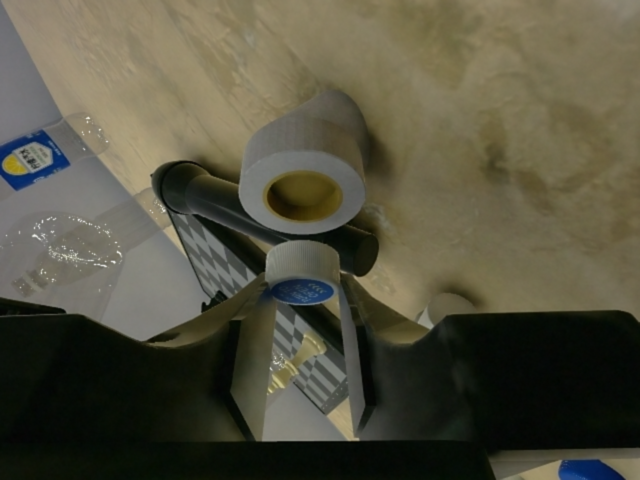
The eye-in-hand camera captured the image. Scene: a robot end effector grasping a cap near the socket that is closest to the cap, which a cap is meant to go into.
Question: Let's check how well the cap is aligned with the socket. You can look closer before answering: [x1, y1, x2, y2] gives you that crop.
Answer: [240, 160, 410, 330]
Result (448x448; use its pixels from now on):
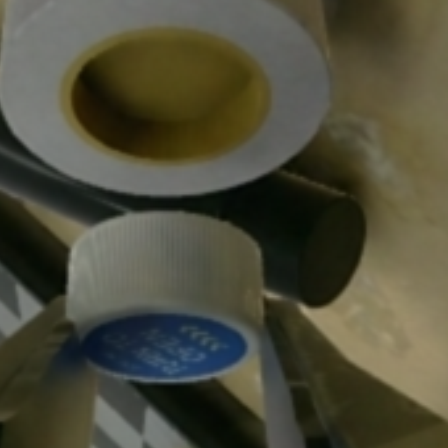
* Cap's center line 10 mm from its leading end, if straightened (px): [166, 316]
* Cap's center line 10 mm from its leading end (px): [165, 316]
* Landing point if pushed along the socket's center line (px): [166, 137]
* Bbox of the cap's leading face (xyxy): [70, 209, 261, 301]
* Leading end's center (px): [166, 259]
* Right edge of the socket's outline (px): [260, 103]
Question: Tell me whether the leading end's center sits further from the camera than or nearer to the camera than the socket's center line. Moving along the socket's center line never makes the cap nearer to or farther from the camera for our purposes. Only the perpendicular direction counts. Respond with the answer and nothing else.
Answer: Further
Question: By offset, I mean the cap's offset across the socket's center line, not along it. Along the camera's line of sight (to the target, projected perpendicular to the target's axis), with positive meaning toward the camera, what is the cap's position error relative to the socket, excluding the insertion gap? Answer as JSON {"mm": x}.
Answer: {"mm": -9.0}
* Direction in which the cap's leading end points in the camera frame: [-0.01, -0.85, 0.53]
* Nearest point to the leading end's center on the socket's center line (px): [166, 229]
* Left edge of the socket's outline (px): [70, 103]
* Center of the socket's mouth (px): [166, 103]
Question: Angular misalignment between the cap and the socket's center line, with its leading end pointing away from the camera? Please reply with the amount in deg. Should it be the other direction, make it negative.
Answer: -2
